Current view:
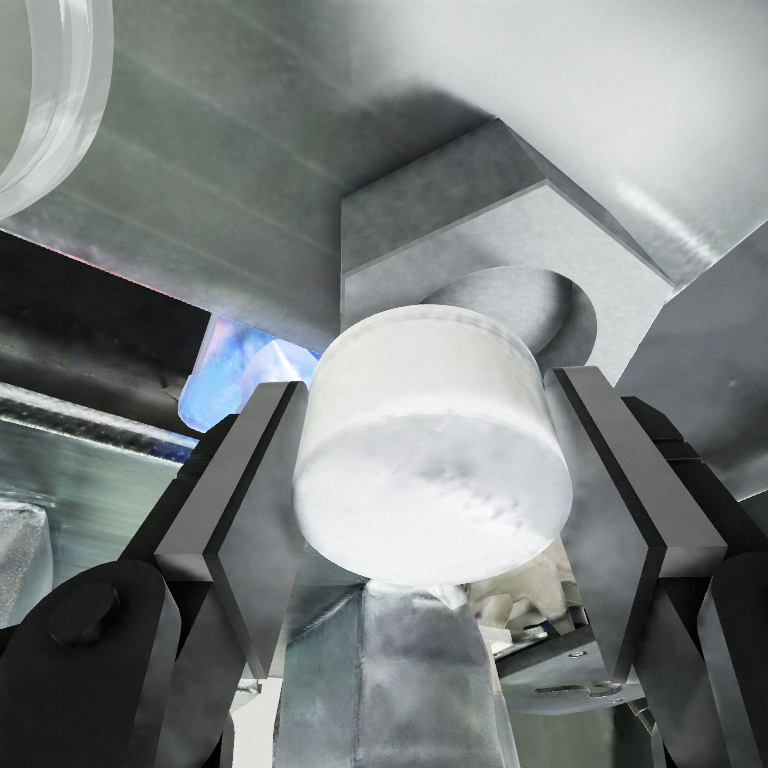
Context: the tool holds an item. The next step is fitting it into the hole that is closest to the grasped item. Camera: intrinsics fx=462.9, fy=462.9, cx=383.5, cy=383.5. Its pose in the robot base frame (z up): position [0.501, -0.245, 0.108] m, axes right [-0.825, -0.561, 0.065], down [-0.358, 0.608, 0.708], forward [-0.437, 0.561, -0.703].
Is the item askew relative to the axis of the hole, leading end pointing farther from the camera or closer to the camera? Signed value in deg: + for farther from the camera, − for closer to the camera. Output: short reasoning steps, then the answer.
If it were straight, the item would be seen about 49° from end-on
It's seen about 41° from end-on
Its back end leans 49 - 41 = 8° closer to the camera, so its leading end points farther from the camera
Answer: +8
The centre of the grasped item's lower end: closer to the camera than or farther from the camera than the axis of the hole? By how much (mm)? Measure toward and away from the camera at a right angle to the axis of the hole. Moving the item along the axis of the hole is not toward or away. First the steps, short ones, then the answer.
Leading end at (424, 405), hole at (491, 356)
Gap along the axis ≈ 14.4 mm
Pushed straight in, it lands at (415, 352)
Its miss has a component of 23.7 px closer to the camera
Scale that way ≈ 3.61 px/mm
Offset = 23.7 / 3.61 = 6.6 mm
Answer: Closer, 6.6 mm
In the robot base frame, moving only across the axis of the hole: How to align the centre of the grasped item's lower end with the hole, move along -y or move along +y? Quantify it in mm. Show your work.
Move right ≈ 14.6 mm, along [-0.63, -0.78, 0.00]
Move farther from the camera ≈ 6.6 mm, along [-0.78, 0.63, 0.00]
y: 14.6 × -0.78 + 6.6 × 0.63 = -7.2 mm
Answer: -y, 7.2 mm
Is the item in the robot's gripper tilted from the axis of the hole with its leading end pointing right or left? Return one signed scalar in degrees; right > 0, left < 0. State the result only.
+4
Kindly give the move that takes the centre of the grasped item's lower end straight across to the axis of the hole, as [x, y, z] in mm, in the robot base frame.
[-14.3, -7.2, 0.0]
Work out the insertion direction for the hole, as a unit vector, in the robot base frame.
[0.00, 0.00, -1.00]
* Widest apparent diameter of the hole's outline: 214 px
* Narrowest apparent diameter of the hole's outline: 148 px
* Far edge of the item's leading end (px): (447, 478)
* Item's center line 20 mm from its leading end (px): (428, 496)
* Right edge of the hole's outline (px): (597, 329)
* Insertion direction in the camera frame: [-0.06, -0.71, 0.70]
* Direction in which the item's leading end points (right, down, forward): [0.04, -0.62, 0.78]
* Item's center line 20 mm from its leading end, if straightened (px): (441, 506)
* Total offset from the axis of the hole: 16.0 mm
